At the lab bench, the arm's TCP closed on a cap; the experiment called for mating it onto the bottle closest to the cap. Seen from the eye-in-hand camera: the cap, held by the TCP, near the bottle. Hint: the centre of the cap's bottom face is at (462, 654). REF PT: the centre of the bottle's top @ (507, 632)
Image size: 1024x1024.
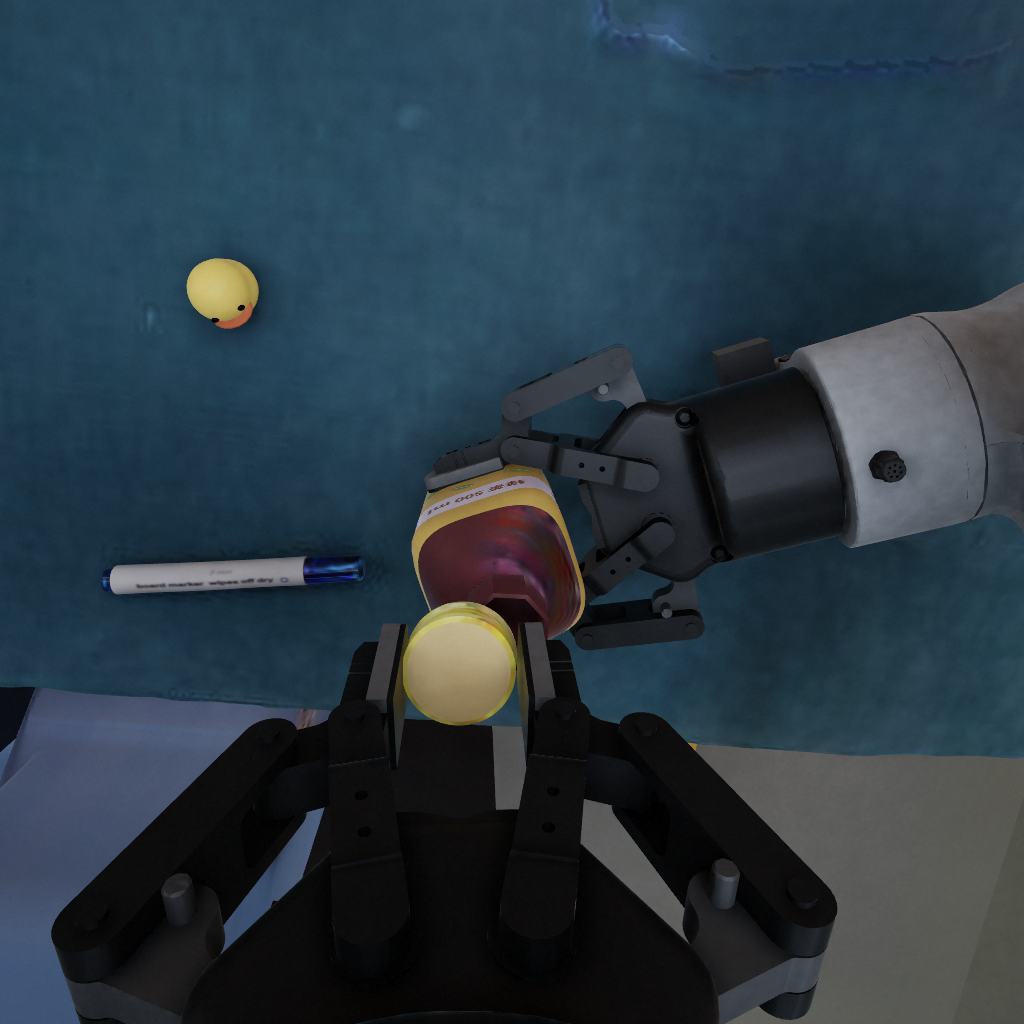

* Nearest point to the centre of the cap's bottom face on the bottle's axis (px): (508, 644)
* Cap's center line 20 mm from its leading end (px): (460, 670)
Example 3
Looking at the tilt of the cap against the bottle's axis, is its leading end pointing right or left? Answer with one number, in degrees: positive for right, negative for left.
0
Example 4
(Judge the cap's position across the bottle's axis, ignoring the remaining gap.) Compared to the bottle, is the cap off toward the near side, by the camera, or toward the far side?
Toward the far side, 3 mm.
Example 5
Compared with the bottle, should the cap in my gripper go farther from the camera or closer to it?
It should go closer to the camera.
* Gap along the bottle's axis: 9 mm
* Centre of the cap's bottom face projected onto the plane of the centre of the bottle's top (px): (462, 642)
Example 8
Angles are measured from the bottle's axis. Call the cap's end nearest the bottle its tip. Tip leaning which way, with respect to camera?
Away from the camera.
